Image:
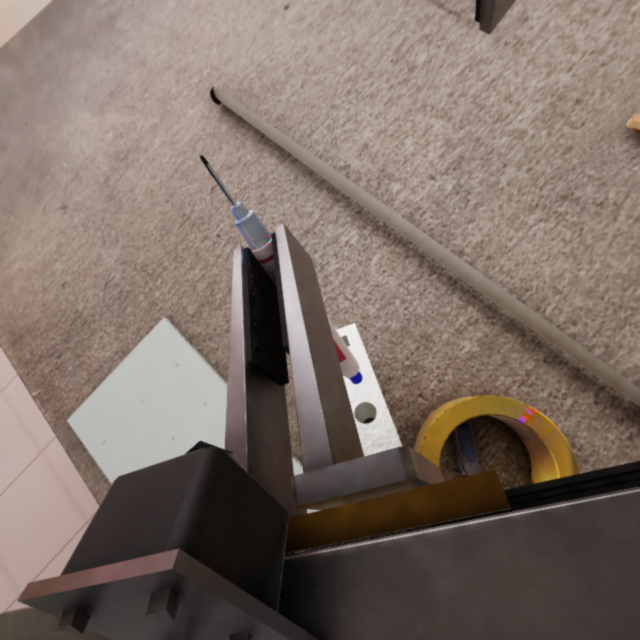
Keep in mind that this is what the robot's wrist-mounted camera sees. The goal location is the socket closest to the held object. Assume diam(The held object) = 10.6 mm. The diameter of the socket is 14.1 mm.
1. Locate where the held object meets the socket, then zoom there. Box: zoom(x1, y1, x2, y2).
zoom(310, 320, 420, 430)
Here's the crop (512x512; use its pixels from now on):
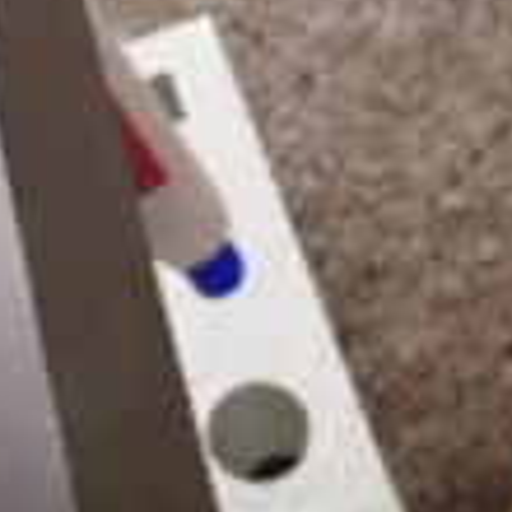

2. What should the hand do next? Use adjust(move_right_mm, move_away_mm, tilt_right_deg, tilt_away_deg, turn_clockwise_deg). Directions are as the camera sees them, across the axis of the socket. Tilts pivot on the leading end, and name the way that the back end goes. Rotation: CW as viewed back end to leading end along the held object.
adjust(-2.7, -1.7, 10, -16, 0)

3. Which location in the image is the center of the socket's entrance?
(258, 431)

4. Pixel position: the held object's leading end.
(222, 278)

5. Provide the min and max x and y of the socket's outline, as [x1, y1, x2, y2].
[205, 381, 310, 482]

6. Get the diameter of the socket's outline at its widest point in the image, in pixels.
106

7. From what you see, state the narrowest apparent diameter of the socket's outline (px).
101

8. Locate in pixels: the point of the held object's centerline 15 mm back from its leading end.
(165, 198)

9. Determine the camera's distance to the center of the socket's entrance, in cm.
22.5 cm

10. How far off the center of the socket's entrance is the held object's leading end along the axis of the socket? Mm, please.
40.1 mm

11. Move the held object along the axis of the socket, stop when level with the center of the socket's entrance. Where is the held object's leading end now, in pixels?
(272, 413)

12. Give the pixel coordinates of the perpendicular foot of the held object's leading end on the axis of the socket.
(205, 299)
